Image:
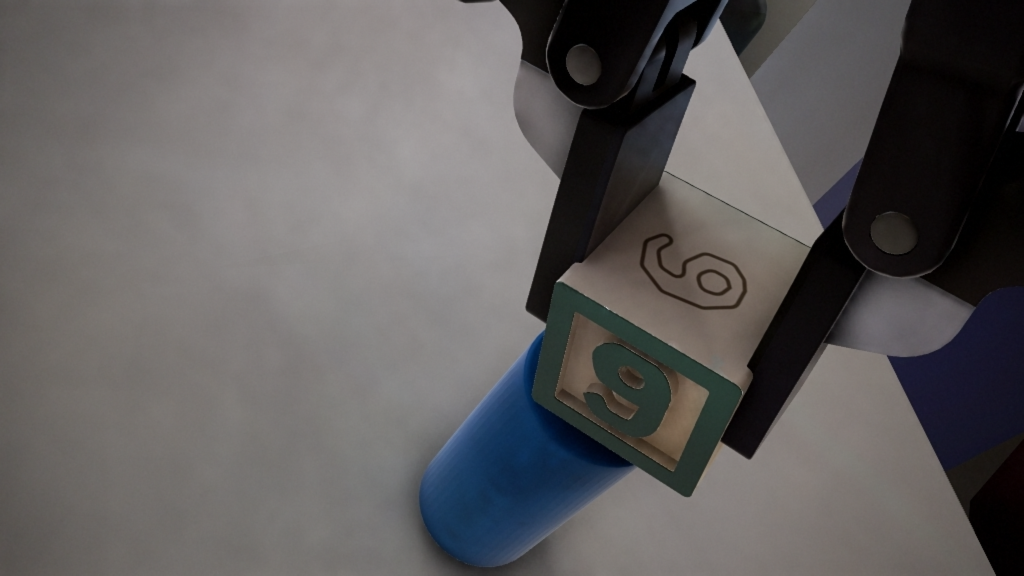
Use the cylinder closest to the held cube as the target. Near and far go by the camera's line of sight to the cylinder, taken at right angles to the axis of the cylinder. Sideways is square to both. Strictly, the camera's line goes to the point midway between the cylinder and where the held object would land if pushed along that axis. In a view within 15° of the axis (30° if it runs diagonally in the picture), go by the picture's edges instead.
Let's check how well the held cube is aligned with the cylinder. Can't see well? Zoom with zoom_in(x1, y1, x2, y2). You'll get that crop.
zoom_in(380, 96, 860, 576)
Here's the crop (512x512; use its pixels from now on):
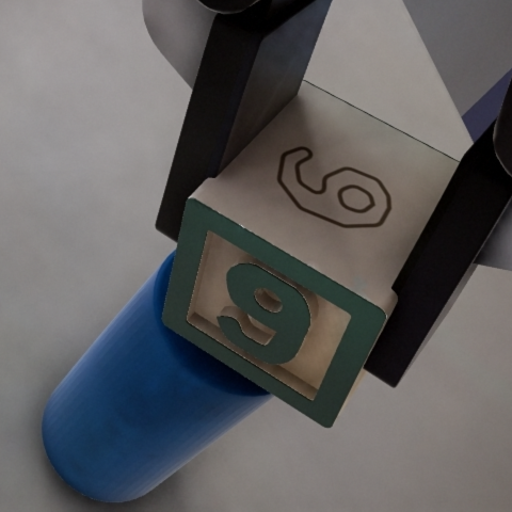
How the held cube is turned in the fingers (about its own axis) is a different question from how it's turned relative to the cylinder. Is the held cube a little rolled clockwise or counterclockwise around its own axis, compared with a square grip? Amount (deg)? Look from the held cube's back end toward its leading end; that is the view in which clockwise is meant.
counterclockwise, 2 degrees
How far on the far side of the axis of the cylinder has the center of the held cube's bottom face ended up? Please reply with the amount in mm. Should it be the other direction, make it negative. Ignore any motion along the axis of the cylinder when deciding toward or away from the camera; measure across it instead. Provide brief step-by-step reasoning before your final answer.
Leading end at (291, 309), cylinder at (238, 310)
Gap along the axis ≈ 7.5 mm
Pushed straight on, it lands at (269, 329)
Its miss has a component of 10.2 px to the far side
Scale that way ≈ 4.85 px/mm
Offset = 10.2 / 4.85 = 2.1 mm
Final answer: 2.1
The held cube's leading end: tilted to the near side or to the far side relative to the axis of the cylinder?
far side
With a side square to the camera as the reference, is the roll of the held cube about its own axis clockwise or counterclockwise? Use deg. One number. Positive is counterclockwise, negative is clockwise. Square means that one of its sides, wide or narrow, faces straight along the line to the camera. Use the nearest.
-13
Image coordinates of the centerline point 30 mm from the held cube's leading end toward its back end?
(339, 185)
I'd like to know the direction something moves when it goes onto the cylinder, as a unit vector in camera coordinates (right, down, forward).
[-0.37, 0.50, 0.78]
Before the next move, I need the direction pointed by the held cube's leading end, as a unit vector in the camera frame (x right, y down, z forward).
[-0.10, 0.64, 0.76]
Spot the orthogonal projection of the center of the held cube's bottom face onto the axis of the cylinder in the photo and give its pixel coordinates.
(259, 289)
